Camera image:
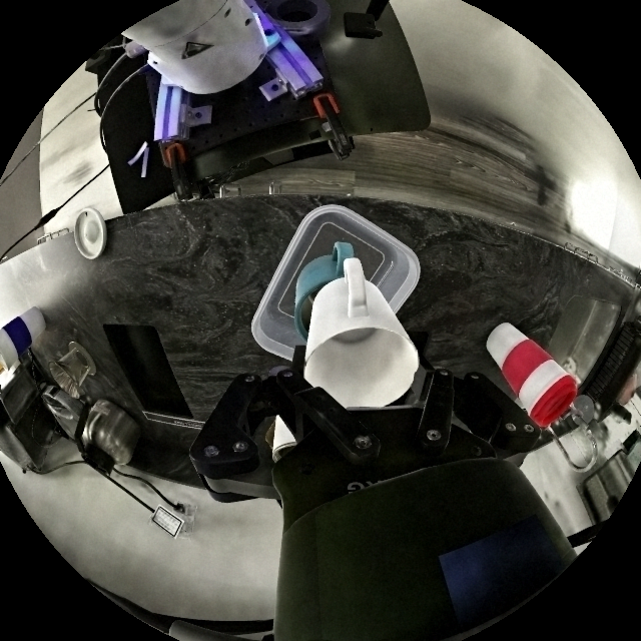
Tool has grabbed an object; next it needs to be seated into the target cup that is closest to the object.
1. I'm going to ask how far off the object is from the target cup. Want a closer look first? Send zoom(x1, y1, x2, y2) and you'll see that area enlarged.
zoom(230, 200, 430, 400)
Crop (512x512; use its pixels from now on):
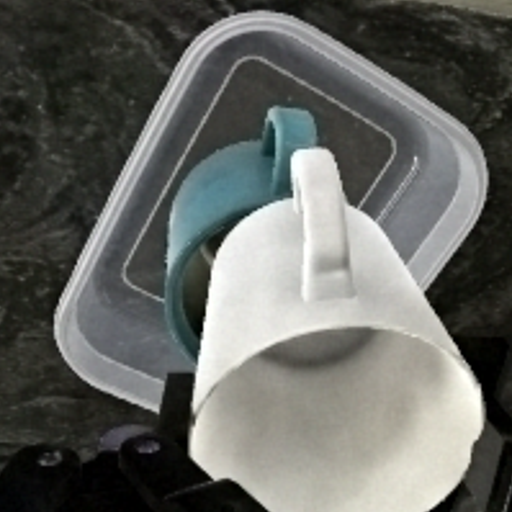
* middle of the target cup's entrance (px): (274, 306)
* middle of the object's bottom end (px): (305, 284)
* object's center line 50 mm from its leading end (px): (323, 370)
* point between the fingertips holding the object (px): (321, 393)
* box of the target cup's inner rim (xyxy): [173, 212, 373, 385]
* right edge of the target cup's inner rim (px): (372, 283)
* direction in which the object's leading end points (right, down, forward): [0.00, -0.51, 0.86]
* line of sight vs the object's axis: 29.2°
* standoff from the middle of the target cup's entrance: 10 mm
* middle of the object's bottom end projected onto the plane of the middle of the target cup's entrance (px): (301, 270)
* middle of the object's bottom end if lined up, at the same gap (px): (277, 320)
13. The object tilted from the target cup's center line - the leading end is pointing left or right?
right
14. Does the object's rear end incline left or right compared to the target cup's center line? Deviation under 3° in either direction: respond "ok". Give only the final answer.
ok
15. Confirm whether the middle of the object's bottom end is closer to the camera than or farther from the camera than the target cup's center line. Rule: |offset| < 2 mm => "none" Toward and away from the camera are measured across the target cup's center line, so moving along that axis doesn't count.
closer
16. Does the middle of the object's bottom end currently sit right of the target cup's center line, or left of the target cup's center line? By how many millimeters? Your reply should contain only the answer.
right, 12 mm
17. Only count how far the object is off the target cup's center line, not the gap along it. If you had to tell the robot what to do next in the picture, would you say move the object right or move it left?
I'd say move it left.
